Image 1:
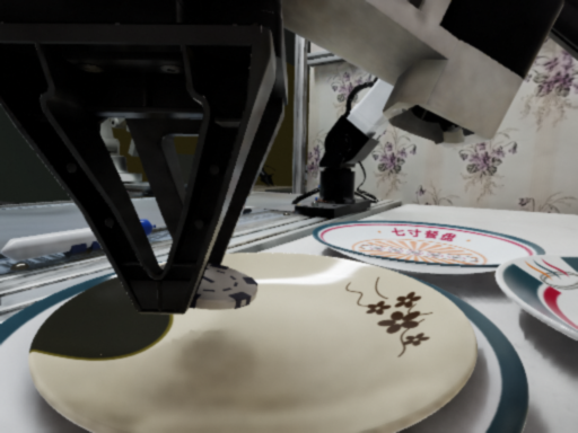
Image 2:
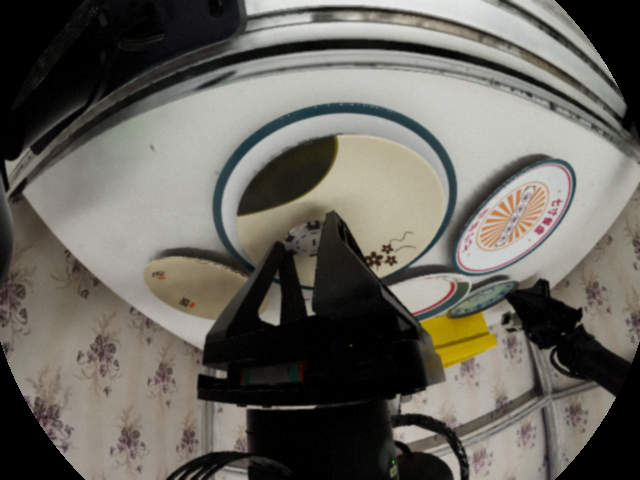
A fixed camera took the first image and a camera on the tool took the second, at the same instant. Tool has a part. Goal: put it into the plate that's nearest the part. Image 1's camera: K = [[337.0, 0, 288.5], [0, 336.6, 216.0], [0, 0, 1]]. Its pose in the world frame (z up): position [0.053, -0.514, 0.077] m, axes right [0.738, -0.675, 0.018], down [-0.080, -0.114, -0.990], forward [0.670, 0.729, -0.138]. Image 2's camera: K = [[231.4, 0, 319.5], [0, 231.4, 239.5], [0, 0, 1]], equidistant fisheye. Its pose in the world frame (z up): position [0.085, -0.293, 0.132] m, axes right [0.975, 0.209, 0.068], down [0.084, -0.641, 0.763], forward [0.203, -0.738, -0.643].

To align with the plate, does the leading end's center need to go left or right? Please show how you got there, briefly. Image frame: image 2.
Leading end at (313, 238), plate at (345, 235)
Gap along the axis ≈ 9.2 mm
Pushed straight in, it lands at (312, 228)
Its miss has a component of 31.7 px left
Scale that way ≈ 1.43 px/mm
Offset = 31.7 / 1.43 = 22.2 mm
Answer: right
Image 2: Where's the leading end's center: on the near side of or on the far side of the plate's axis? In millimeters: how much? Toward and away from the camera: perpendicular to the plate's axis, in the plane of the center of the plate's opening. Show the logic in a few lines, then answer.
Image 2: leading end at (313, 238), plate at (345, 235)
Image 1: leading end at (204, 286), plate at (263, 297)
Let g be the gap along the axis, d the offset away from image 2's camera, and s the offset to the right in image 2
s ≈ -22.2 mm
In image 2 it looks -1.7 mm out along the axis: 0.76 g + 0.65 d + 0.06 s = -1.7
In image 1 it looks 4.0 mm out along the axis: 0.93 g - 0.2 d + 0.31 s = 4.0
Solving: g = 9.3 mm, d = -11.4 mm
Answer: near side, 11.4 mm
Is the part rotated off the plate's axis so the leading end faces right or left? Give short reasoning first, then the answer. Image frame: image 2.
Leading end at (313, 238)
10 mm back along its center line: (315, 251)
If it were straight, that would be at (314, 250)
The difference has a component of 1.5 px right
At about 1.57 px/mm, that's 1.5 / 1.57 = 1.0 mm
Its back end leans asin(1.0 / 10) = 6° that way, so its leading end points left
Answer: left
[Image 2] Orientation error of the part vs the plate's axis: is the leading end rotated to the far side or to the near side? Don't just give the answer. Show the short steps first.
If it were straight, the part would be seen about 49° from end-on
It's seen about 58° from end-on
Its back end leans 58 - 49 = 9° to the far side, so its leading end points to the near side
Answer: near side
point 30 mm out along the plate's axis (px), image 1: (263, 225)
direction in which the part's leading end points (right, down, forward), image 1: [-0.20, 0.97, 0.13]
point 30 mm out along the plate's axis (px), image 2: (351, 270)
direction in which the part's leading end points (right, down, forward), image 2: [-0.18, -0.84, 0.51]
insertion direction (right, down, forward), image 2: [-0.07, -0.76, 0.64]
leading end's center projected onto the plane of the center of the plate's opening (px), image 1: (204, 310)
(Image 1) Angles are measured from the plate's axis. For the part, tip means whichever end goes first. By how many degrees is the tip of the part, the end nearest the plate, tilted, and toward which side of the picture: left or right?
11° to the left
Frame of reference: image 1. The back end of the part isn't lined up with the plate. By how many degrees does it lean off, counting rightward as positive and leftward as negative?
+11°
